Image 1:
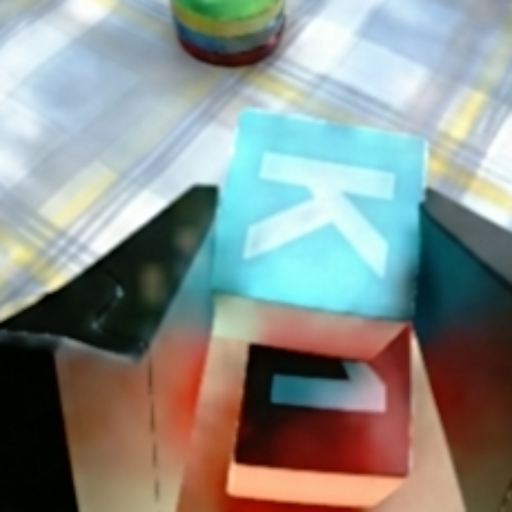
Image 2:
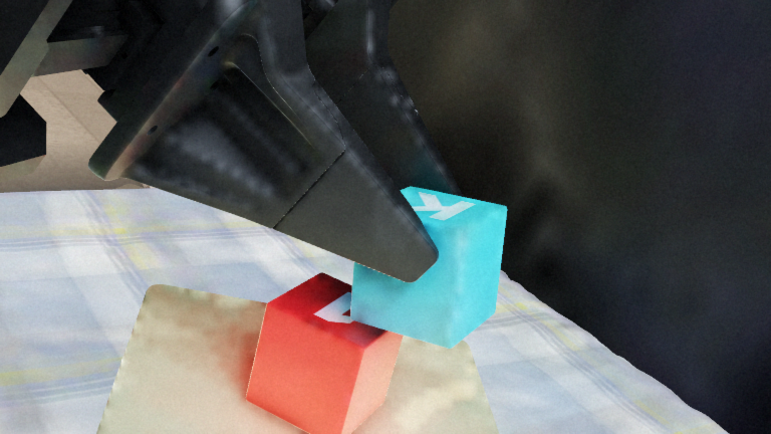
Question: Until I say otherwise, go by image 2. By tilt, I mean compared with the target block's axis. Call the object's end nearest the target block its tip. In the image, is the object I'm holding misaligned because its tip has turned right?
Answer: Yes
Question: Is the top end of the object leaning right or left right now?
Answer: Left
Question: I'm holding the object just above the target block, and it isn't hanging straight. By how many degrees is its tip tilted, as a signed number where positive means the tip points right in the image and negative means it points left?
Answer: 10°
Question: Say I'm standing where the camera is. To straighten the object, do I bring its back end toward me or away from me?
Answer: Toward
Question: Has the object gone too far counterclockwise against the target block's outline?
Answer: No
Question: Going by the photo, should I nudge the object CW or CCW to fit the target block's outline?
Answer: Nudge it 4° CCW.
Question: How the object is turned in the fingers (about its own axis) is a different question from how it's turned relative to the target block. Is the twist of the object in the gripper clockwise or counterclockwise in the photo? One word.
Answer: clockwise
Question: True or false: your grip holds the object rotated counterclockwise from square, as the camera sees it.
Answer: False
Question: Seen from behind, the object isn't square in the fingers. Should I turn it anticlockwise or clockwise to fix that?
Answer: anticlockwise
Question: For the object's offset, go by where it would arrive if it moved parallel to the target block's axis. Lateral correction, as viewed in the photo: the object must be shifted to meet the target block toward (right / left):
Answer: Left
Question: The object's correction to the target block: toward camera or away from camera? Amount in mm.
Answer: Away from camera, 0.7 mm.
